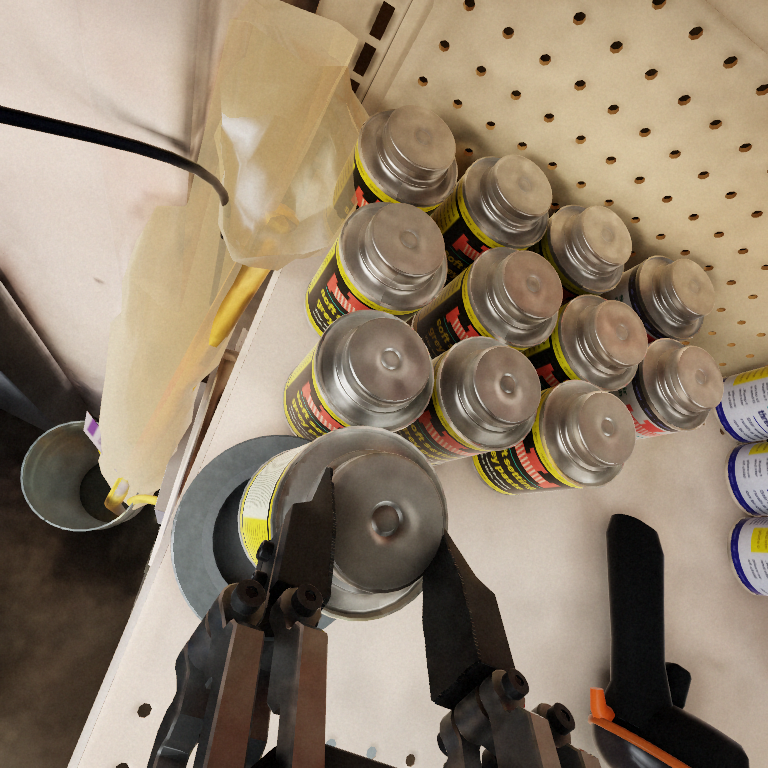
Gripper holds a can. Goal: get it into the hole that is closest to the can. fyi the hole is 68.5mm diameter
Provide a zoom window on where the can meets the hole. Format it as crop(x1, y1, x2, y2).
crop(140, 330, 470, 660)
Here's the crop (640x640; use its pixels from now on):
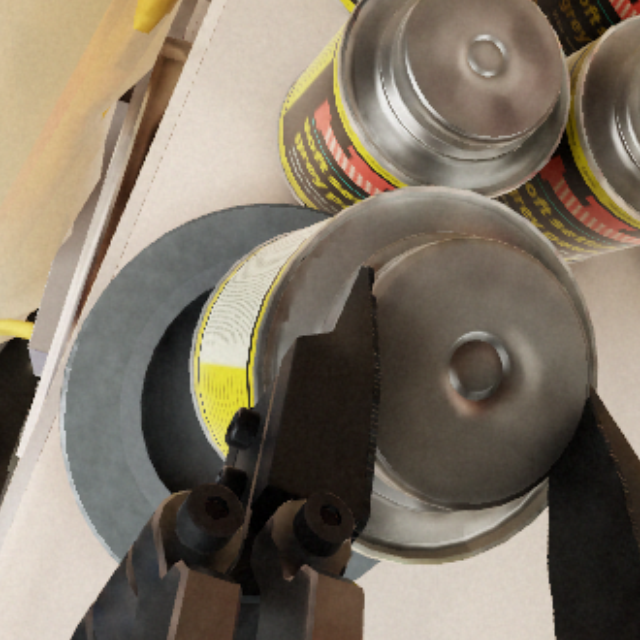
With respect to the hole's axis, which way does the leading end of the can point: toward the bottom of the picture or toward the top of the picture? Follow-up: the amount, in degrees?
up, 2°
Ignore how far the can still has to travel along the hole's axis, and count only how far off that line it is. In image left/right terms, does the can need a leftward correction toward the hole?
Yes
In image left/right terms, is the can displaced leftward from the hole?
No
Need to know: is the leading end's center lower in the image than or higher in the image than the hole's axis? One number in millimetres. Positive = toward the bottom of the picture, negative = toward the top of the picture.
-10
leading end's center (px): [324, 359]
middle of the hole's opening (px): [273, 397]
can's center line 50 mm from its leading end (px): [386, 363]
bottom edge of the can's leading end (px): [317, 499]
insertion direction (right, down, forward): [-0.39, 0.25, 0.89]
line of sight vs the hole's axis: 12°
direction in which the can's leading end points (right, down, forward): [-0.40, 0.21, 0.89]
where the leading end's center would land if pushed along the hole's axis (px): [301, 361]
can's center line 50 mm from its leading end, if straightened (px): [383, 354]
